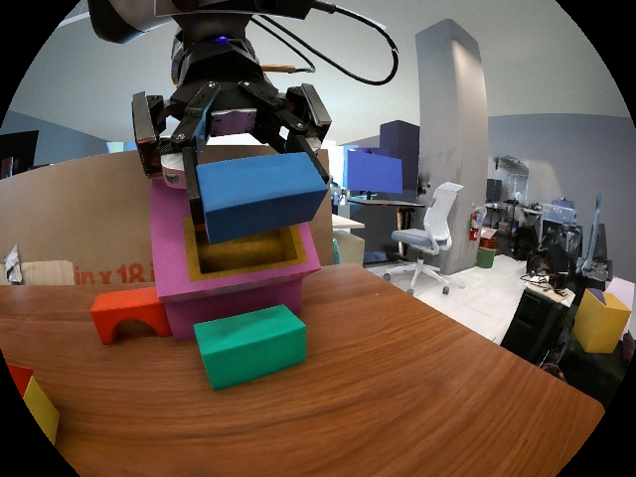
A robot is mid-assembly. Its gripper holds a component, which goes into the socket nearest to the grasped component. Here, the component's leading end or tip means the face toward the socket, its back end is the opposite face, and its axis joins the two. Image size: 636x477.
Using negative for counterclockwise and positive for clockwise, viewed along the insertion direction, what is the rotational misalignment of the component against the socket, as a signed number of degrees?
-5°
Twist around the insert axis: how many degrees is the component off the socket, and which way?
5°, counterclockwise
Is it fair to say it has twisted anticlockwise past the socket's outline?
Yes
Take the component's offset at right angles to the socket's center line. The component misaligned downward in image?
No
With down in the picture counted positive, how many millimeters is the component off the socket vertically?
-10 mm
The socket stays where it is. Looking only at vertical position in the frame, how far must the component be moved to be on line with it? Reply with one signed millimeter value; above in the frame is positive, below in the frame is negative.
-10 mm
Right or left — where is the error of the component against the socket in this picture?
Left
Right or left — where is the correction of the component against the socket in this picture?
Right
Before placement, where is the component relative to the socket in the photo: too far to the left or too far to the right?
It's too far to the left.
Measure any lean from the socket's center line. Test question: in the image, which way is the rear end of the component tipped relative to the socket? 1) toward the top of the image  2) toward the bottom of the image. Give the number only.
1
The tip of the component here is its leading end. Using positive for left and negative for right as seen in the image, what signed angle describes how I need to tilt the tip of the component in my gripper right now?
11°
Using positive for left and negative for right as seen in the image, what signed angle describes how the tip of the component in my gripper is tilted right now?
-11°
